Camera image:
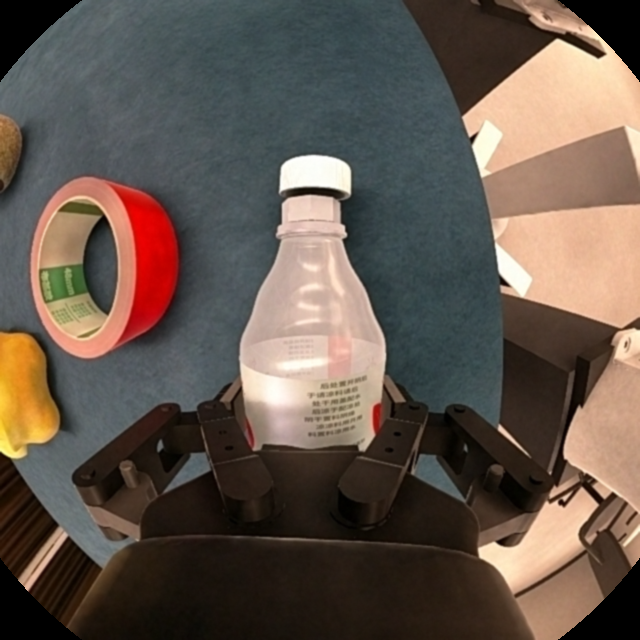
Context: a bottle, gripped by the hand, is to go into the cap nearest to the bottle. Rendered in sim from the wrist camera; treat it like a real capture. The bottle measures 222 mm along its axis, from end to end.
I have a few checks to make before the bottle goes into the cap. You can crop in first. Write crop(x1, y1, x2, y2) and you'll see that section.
crop(180, 100, 440, 360)
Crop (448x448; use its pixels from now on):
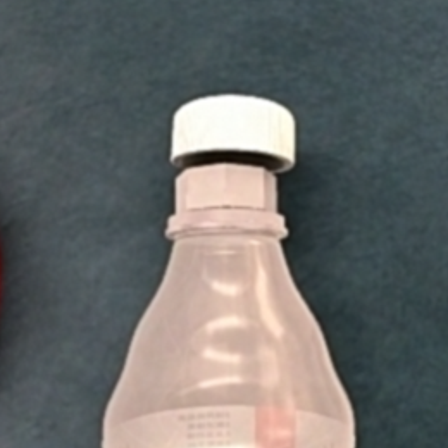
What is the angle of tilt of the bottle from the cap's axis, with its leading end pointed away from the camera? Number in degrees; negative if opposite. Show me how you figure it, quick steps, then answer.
If it were straight, the bottle would be seen about 79° from end-on
It's seen about 75° from end-on
Its rear end leans 79 - 75 = 4° toward the camera, so its leading end points away from the camera
So: +4
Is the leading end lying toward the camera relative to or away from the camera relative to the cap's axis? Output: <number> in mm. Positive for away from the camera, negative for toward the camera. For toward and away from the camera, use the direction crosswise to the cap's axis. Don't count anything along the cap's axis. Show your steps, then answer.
Leading end at [225, 177], cap at [232, 163]
Gap along the axis ≈ 3.3 mm
Pushed straight in, it lands at [226, 165]
Its miss has a component of 2.1 px away from the camera
Scale that way ≈ 0.8 px/mm
Offset = 2.1 / 0.8 = 2.6 mm
So: +2.6
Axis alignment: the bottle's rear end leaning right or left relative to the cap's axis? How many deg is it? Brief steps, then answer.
Leading end at [225, 177]
50 mm back along its center line: [227, 363]
If it were straight, that would be at [220, 361]
The difference has a component of 6.2 px right
At about 3.71 px/mm, that's 6.2 / 3.71 = 1.7 mm
Its rear end leans asin(1.7 / 50) = 2° that way, so its leading end points left
So: right, 2°
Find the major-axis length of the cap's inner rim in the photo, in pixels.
107 px
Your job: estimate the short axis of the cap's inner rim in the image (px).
23 px
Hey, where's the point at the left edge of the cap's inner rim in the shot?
[178, 162]
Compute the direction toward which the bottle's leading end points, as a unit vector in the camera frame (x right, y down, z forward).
[-0.01, -0.99, -0.17]
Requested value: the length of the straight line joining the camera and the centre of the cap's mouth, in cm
12.7 cm
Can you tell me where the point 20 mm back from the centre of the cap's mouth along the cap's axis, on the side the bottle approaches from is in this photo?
[230, 237]
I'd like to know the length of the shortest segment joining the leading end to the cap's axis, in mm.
3.1 mm
